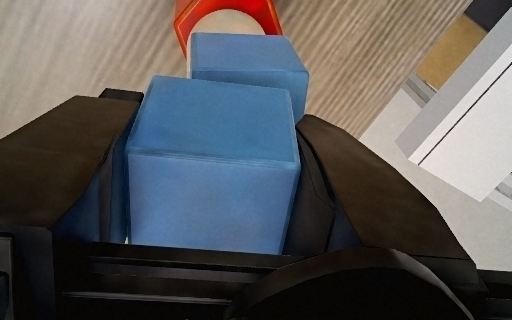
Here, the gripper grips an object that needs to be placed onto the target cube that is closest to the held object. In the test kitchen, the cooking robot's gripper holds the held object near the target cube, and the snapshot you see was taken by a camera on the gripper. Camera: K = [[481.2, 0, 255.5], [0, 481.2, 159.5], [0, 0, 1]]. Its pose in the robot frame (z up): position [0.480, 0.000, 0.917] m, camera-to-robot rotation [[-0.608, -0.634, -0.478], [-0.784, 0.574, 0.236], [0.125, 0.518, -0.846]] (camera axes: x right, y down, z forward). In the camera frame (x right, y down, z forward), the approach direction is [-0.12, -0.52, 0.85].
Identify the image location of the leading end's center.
[216, 139]
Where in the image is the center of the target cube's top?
[247, 125]
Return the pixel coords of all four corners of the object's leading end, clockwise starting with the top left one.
[151, 72], [290, 88], [270, 195], [150, 184]
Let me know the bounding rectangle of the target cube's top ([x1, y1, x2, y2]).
[189, 67, 311, 175]
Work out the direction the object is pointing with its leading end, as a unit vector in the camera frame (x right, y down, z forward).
[-0.01, -0.57, 0.82]
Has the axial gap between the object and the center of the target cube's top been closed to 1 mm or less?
no
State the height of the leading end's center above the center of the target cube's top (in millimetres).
8
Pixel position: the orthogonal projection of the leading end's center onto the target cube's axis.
[251, 142]
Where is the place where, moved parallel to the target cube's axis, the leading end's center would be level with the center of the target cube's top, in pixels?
[214, 123]
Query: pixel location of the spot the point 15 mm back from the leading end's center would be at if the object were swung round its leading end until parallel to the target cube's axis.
[220, 174]
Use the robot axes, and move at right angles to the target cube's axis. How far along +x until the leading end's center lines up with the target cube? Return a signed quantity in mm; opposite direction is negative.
-6
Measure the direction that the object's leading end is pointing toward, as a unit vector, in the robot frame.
[-0.02, -0.13, -0.99]
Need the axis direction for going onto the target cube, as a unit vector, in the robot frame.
[0.00, 0.00, -1.00]
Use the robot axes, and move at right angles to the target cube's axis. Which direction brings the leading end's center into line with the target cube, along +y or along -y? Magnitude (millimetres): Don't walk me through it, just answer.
6 mm -y
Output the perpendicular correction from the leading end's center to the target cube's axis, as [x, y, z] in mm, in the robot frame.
[-6.0, -5.8, 0.0]
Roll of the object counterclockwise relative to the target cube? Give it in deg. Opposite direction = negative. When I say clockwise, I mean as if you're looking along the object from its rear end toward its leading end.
-3
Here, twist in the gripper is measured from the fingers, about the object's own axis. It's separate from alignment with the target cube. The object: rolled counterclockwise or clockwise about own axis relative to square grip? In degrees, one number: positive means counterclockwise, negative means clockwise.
+1
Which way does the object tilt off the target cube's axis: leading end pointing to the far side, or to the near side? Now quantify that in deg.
3° to the near side
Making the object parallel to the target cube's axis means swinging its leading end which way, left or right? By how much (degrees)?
7° left
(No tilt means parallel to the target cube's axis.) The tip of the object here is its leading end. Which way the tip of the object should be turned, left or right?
It should be turned to the left.
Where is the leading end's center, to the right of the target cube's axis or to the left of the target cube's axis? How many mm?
8 mm left
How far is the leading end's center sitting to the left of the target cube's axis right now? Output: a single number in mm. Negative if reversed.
+8
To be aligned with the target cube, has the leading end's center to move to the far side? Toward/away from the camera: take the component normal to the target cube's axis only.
yes
